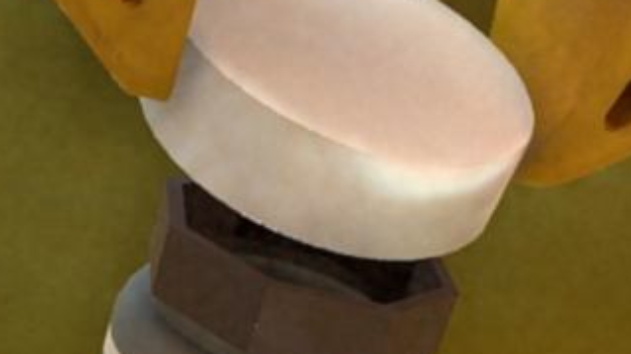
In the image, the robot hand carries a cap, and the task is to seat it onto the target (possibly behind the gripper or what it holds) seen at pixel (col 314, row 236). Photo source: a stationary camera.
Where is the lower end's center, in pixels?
(323, 142)
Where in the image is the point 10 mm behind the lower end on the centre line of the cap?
(361, 49)
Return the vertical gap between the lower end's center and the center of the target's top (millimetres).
6.9 mm
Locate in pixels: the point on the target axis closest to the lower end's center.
(336, 166)
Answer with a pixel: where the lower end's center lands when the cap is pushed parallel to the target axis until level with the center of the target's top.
(302, 210)
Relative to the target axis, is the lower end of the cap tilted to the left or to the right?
left
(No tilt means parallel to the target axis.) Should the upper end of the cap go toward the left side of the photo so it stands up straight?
Yes
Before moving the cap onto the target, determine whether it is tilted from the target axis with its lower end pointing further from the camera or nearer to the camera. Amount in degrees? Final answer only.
further, 14°
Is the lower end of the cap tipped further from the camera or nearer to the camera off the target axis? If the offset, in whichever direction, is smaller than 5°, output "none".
further
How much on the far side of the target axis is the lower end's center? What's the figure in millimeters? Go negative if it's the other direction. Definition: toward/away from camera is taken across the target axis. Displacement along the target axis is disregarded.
5.5
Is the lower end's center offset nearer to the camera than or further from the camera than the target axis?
further
